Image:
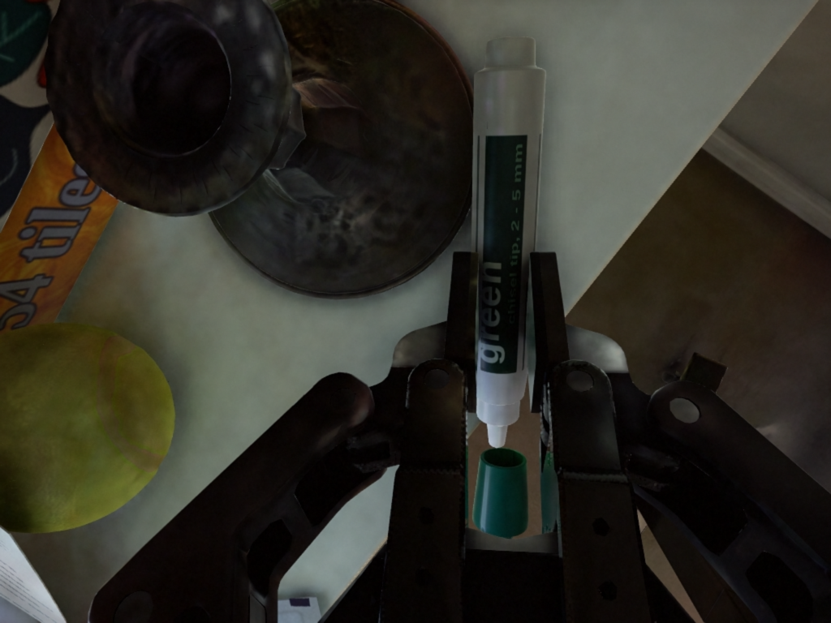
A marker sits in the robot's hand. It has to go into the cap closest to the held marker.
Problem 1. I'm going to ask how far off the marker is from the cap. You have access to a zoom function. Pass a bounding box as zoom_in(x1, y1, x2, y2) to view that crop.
zoom_in(390, 310, 580, 500)
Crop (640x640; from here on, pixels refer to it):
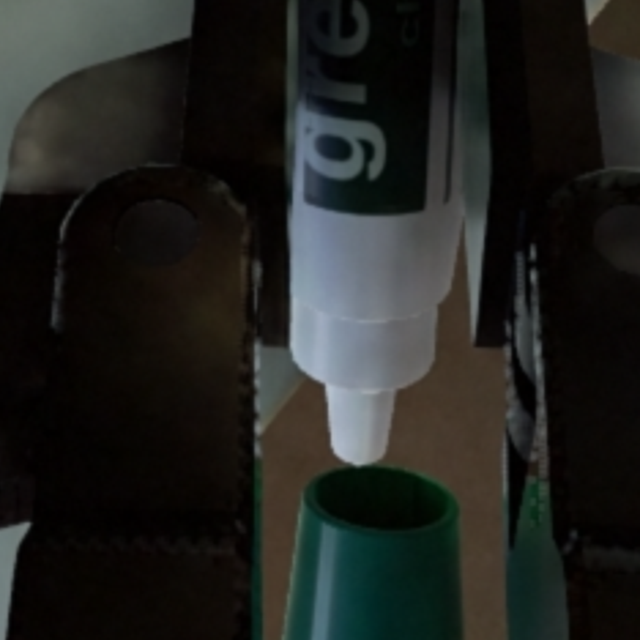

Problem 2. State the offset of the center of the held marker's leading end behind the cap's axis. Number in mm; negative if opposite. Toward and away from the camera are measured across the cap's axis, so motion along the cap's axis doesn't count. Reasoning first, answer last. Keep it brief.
Leading end at (358, 465), cap at (380, 497)
Gap along the axis ≈ 5.5 mm
Pushed straight in, it lands at (355, 519)
Its miss has a component of 24.7 px toward the viewer
Scale that way ≈ 4.85 px/mm
Offset = 24.7 / 4.85 = 5.1 mm
Answer: -5.1

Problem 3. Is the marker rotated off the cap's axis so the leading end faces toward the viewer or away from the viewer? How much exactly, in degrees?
11 degrees away

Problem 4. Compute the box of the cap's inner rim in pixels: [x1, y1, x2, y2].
[313, 467, 449, 530]

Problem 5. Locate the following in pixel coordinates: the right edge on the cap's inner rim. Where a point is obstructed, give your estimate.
(450, 504)

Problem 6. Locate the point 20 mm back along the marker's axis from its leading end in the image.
(365, 279)

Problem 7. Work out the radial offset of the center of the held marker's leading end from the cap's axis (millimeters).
5.6
